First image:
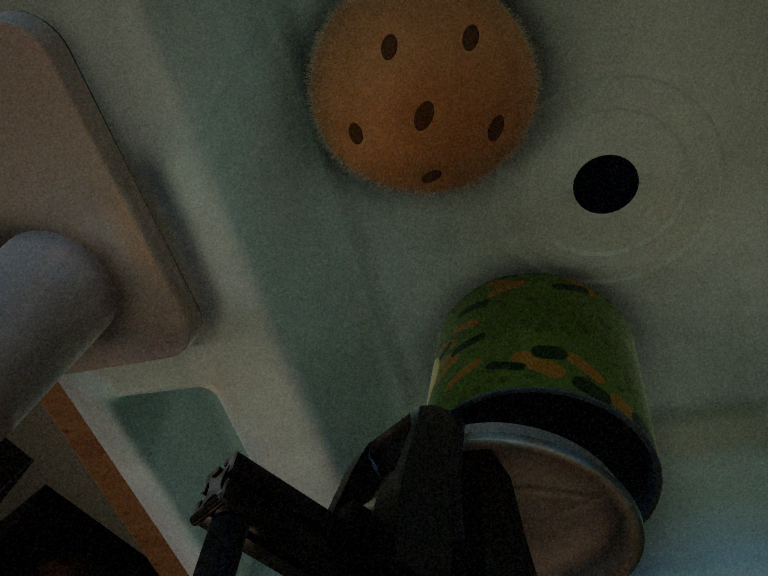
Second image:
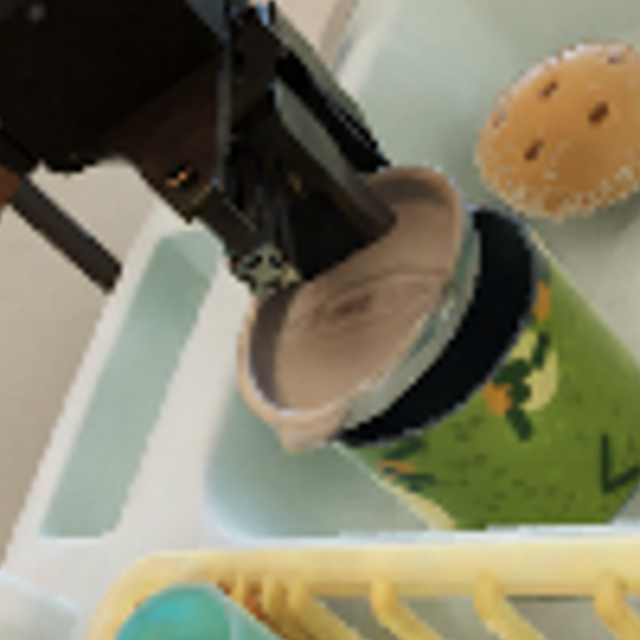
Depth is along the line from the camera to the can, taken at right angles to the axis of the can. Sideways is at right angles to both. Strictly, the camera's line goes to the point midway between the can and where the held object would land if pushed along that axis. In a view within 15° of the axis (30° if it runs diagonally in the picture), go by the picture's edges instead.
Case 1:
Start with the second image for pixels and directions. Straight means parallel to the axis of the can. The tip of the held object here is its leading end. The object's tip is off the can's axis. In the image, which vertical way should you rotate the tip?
Down
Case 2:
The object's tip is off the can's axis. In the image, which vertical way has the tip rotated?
Up
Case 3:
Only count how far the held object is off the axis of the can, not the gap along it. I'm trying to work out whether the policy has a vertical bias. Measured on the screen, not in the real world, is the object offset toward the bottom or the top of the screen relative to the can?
Bottom
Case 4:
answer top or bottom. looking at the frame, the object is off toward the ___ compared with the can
bottom
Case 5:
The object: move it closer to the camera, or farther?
Closer
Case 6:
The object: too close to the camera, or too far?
Too far
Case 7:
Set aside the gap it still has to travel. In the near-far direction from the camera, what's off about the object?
It's too far from the camera.
